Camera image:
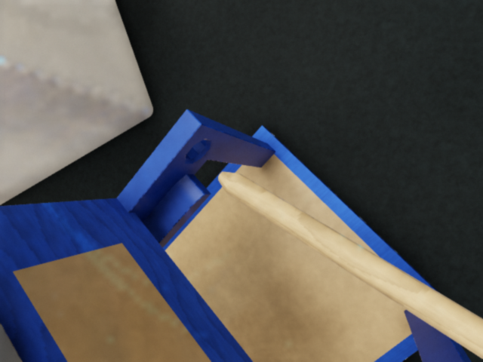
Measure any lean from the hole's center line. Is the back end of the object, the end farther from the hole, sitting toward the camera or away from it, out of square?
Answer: Toward the camera

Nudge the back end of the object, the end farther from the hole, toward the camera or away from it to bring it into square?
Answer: Away from it

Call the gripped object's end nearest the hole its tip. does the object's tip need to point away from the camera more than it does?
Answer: no

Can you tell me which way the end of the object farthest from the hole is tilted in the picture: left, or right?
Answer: Right

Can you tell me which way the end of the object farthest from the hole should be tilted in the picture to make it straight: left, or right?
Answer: Left

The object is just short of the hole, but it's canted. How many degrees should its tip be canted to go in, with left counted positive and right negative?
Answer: -13.2°
